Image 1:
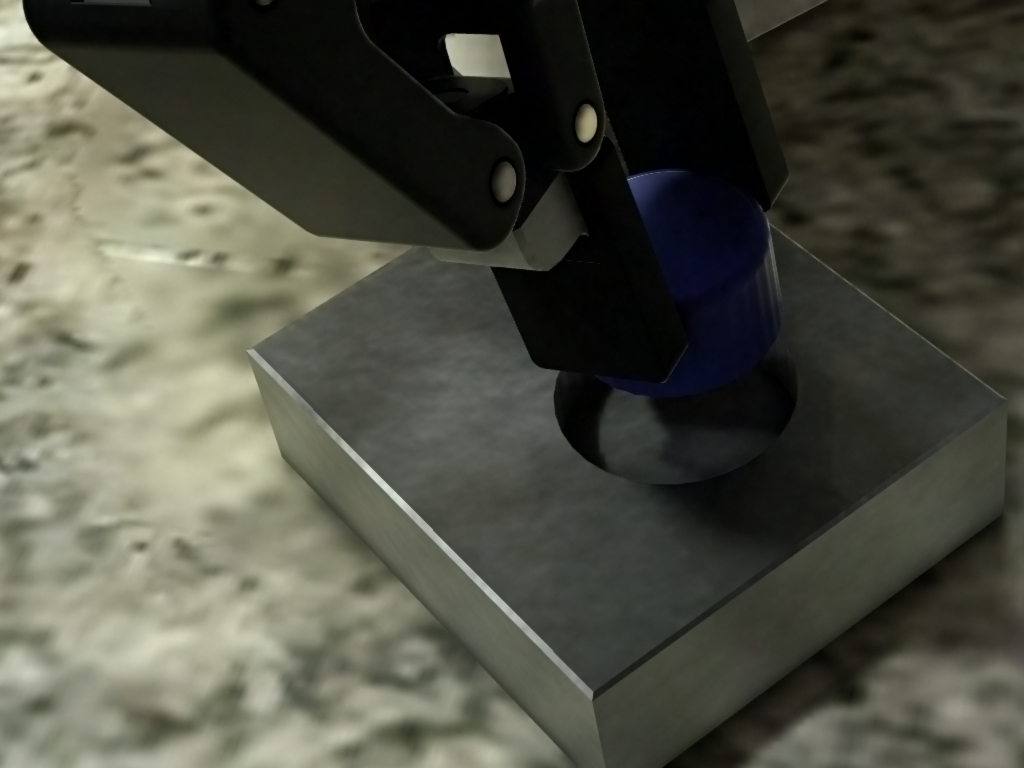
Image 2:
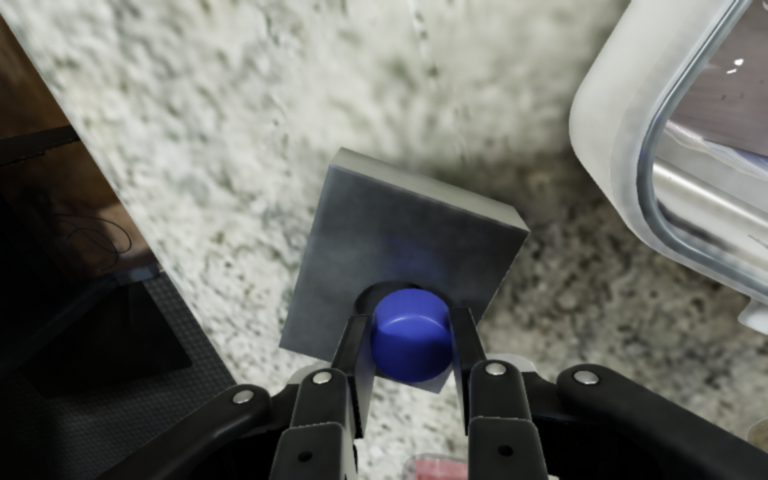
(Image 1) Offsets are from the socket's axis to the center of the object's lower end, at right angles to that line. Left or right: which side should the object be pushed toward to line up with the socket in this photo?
left

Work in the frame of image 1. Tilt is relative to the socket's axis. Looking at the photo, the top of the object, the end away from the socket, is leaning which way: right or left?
left

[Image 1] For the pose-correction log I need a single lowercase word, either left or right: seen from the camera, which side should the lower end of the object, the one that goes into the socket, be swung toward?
left

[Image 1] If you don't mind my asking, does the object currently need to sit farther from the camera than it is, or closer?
closer

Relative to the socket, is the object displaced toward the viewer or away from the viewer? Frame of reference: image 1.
Away from the viewer
